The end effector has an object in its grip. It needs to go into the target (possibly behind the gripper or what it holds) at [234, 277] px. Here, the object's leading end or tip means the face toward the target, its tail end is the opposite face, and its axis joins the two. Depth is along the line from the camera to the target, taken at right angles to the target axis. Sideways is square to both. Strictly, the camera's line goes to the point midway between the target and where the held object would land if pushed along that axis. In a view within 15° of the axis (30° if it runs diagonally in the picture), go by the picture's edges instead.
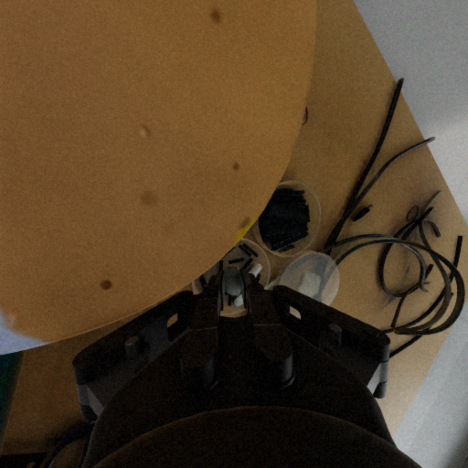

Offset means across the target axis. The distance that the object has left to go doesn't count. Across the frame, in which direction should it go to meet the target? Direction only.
right
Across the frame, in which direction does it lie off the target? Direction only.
left
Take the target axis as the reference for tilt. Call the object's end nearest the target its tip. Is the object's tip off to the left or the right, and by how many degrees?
The right, 11°
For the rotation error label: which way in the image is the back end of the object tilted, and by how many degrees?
Left, 11°
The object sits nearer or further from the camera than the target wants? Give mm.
Nearer, 3 mm.
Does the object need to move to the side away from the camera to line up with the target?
Yes
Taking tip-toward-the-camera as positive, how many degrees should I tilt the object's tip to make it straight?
12 degrees
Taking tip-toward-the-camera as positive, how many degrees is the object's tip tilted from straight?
-12 degrees
